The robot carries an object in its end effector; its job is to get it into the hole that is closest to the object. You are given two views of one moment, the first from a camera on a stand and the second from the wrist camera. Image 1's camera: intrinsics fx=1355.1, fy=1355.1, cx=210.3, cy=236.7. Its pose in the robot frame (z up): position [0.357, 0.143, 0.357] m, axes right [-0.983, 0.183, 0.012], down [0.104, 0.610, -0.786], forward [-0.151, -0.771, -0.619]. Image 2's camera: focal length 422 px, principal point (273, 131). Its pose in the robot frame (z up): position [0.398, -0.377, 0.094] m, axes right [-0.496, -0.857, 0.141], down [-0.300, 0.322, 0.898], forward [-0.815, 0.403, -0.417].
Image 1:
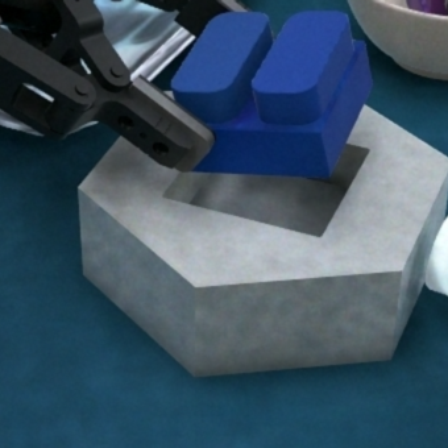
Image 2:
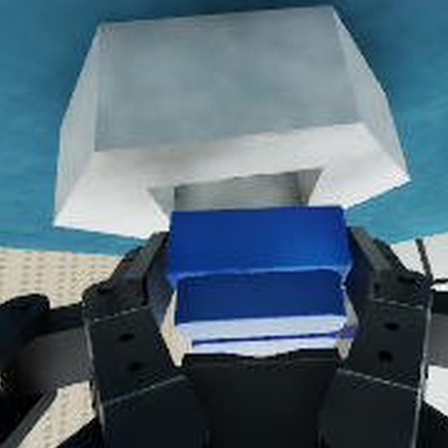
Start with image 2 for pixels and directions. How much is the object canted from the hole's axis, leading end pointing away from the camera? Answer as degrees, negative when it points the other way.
12
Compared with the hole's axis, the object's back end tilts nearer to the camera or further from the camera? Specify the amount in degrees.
nearer, 12°
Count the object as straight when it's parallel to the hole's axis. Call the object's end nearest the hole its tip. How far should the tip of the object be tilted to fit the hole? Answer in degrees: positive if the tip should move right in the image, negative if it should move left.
-6°
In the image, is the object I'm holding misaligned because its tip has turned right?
Yes
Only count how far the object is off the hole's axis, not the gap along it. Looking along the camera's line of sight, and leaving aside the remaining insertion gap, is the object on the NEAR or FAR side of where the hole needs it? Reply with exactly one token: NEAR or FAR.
FAR
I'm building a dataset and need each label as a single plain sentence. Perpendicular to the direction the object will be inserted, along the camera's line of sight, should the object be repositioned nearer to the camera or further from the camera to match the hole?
It should be repositioned nearer to the camera.
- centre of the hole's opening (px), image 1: (268, 172)
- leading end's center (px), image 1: (277, 129)
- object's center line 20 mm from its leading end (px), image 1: (268, 87)
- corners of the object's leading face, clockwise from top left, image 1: (231, 83), (374, 86), (330, 181), (178, 172)
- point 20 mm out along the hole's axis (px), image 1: (270, 130)
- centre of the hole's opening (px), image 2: (239, 202)
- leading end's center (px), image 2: (259, 240)
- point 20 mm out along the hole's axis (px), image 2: (244, 250)
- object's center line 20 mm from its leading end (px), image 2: (260, 291)
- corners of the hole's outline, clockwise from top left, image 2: (144, 188), (324, 166), (304, 212), (176, 229)
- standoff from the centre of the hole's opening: 17 mm
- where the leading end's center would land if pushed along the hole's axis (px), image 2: (254, 201)
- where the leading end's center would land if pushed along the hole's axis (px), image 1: (276, 164)
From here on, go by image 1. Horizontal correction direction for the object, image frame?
left
